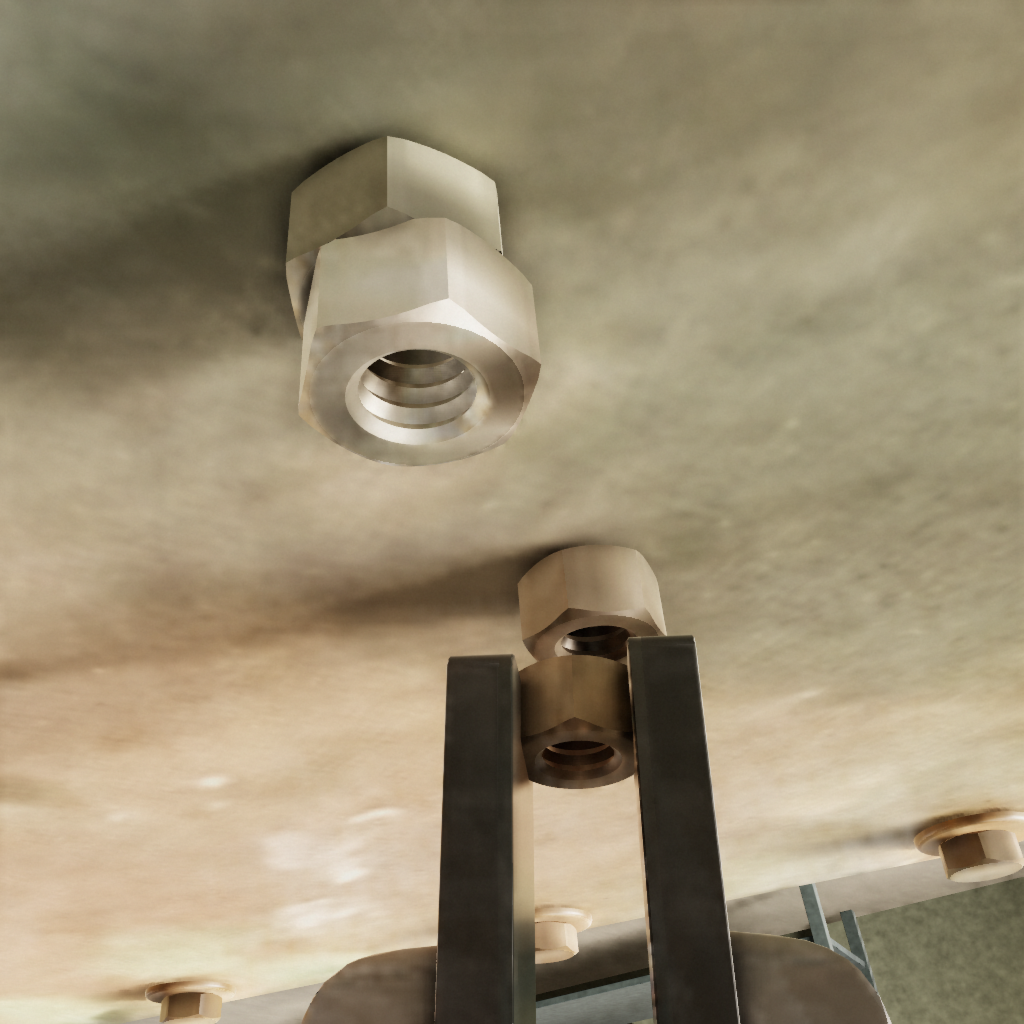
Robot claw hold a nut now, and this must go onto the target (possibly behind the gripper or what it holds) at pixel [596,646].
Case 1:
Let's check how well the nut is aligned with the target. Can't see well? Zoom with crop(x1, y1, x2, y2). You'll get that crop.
crop(360, 500, 740, 880)
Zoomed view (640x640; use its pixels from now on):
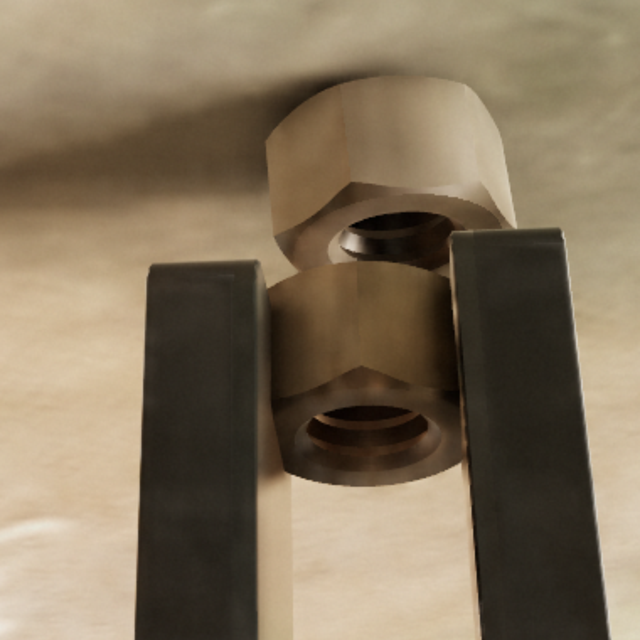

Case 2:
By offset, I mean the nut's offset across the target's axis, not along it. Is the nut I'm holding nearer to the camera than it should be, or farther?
It's farther than it should be.

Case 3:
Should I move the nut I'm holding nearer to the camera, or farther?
I should move it nearer.

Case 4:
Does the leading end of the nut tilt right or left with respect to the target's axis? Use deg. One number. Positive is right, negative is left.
3

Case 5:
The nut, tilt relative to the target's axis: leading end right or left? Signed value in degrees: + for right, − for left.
3

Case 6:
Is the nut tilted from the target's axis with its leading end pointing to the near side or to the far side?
far side
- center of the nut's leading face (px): (362,316)
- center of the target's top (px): (397,246)
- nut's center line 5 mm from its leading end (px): (365,385)
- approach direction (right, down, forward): [-0.07, -0.82, 0.57]
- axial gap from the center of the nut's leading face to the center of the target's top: 3 mm
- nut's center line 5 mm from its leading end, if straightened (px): (370,387)
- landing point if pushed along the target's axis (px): (357,273)
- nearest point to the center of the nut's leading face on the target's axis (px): (403,289)
